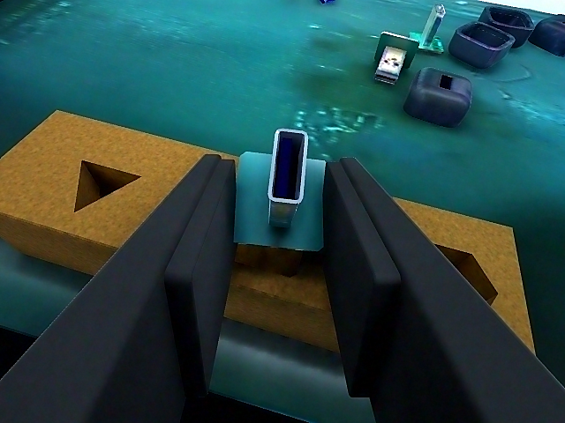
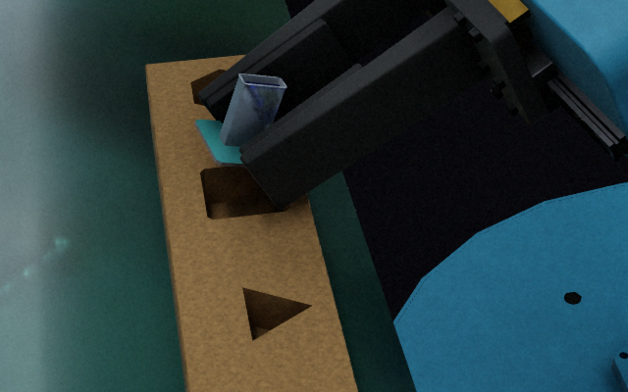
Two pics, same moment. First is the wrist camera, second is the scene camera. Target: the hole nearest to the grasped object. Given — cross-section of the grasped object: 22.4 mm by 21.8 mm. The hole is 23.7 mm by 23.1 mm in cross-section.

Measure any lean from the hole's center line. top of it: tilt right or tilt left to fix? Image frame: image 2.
left
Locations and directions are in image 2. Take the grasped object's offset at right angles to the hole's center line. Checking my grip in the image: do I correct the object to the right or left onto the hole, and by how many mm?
Right, 0.9 mm
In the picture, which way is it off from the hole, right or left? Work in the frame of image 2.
left
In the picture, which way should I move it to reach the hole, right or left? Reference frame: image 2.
right
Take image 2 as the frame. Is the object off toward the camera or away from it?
away
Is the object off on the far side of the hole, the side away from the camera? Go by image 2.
Yes
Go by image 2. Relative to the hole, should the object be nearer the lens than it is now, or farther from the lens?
Nearer
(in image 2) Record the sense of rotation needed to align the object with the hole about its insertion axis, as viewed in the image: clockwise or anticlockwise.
clockwise
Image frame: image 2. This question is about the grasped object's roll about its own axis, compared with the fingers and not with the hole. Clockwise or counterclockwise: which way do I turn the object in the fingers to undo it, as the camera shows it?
counterclockwise
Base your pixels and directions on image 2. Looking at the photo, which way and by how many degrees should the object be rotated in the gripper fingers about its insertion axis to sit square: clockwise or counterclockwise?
counterclockwise, 5°
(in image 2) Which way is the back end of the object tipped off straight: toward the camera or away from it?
The back end is tipped away from the camera.
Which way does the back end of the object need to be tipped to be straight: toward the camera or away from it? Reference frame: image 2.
The back end needs to be tipped toward the camera.
